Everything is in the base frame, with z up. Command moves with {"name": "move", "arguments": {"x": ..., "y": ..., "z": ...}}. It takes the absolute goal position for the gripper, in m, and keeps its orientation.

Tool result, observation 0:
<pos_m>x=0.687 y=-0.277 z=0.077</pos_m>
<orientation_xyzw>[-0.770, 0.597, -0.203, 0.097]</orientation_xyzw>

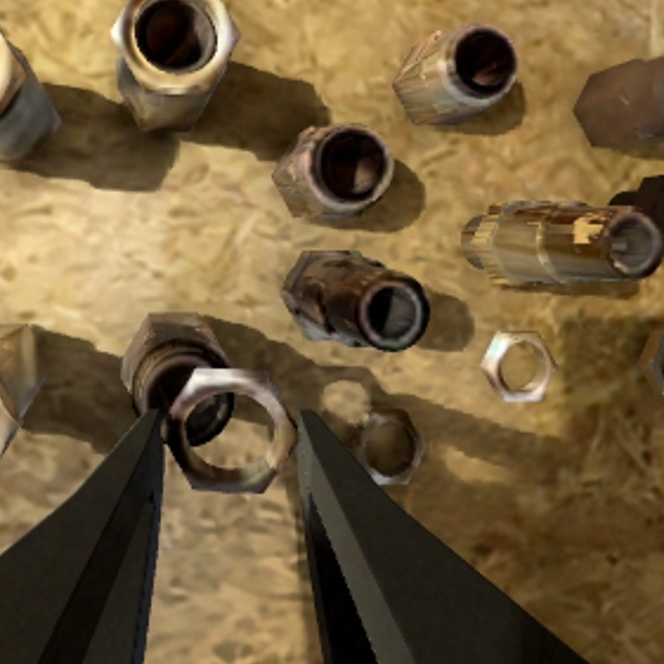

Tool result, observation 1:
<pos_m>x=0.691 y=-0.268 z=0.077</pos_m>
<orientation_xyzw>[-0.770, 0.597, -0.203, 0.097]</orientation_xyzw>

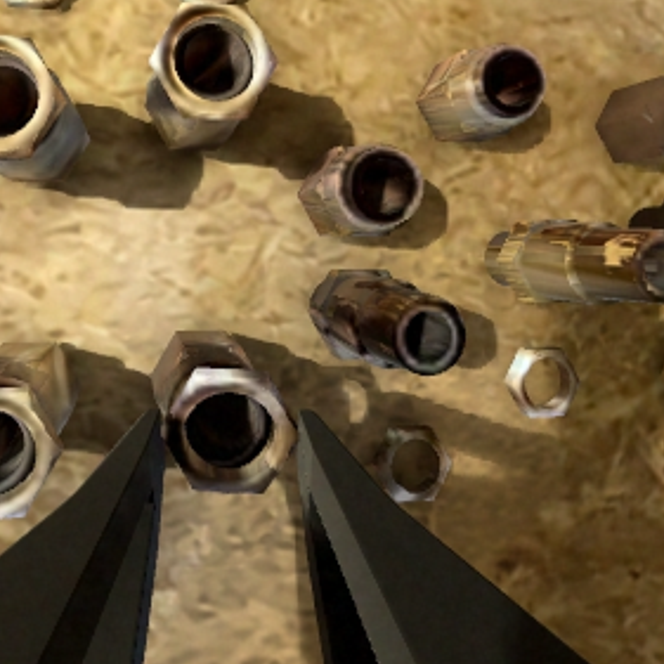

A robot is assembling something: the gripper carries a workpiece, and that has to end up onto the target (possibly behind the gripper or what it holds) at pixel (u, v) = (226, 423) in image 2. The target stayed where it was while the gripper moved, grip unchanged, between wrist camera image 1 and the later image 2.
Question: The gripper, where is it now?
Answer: x=0.691 y=-0.268 z=0.077
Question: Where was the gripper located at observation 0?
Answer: x=0.687 y=-0.277 z=0.077
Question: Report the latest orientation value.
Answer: [-0.770, 0.597, -0.203, 0.097]
